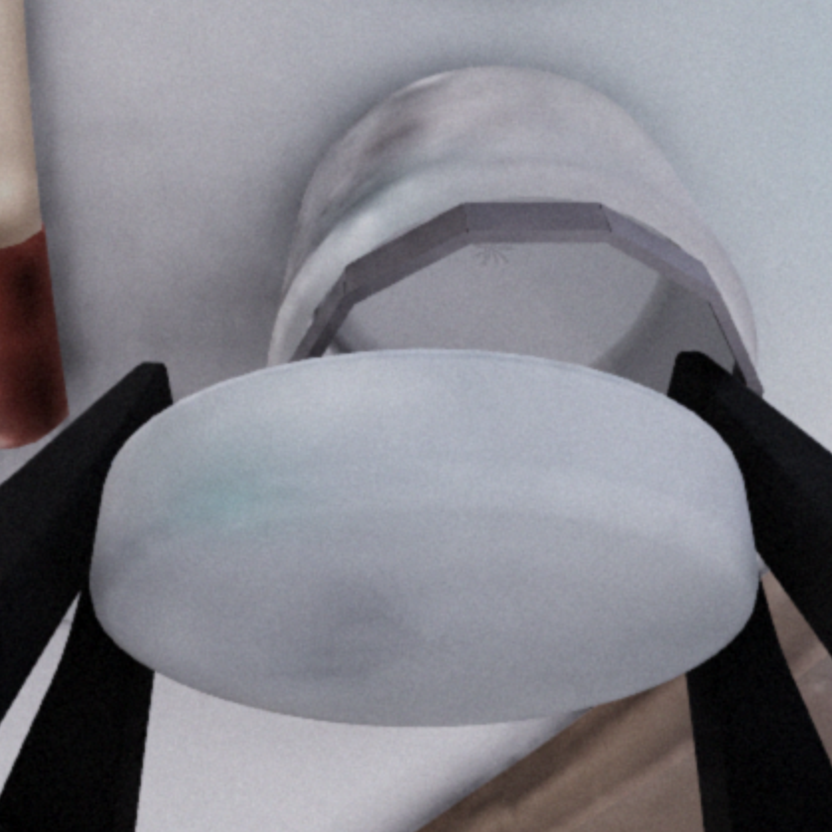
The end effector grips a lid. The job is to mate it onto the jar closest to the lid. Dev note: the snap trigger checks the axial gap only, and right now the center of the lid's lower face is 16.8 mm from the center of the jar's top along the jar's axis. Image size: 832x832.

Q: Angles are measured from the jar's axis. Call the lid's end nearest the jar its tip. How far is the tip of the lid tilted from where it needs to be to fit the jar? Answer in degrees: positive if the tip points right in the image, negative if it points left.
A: +3°
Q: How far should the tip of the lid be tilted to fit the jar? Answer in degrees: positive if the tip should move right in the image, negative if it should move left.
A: -3°
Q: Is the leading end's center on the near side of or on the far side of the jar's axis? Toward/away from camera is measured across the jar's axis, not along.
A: Near side
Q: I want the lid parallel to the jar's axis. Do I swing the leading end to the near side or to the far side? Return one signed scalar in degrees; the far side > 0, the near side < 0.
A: 22
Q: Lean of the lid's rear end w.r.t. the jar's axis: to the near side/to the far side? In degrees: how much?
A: 22° to the far side
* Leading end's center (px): (424, 539)
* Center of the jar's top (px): (525, 448)
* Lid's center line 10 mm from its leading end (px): (424, 637)
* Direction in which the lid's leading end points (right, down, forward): [0.01, -0.78, 0.63]
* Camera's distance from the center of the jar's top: 11.2 cm
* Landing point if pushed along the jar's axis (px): (421, 435)
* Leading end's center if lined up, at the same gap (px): (542, 552)
